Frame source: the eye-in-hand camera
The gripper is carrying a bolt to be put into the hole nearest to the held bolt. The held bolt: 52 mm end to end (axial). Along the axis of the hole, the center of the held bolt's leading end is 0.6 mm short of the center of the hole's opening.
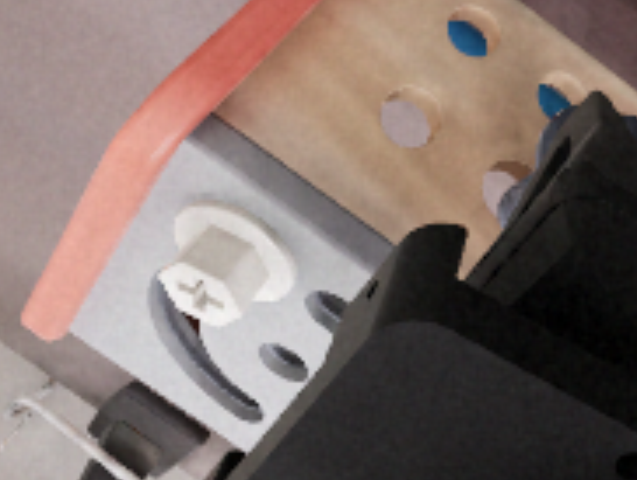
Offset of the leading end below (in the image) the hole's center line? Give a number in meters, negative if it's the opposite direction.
0.0063
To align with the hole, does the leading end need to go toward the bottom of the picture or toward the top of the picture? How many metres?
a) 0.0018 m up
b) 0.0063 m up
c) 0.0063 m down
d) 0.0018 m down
b
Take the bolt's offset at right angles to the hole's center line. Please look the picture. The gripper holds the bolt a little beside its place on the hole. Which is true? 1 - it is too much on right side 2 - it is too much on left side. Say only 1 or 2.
1
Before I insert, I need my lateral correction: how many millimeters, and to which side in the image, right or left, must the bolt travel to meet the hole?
2.8 mm, left
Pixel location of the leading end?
[519, 215]
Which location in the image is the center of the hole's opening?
[511, 190]
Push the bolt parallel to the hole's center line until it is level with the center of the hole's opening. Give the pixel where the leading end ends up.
[518, 216]
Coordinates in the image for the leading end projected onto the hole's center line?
[512, 189]
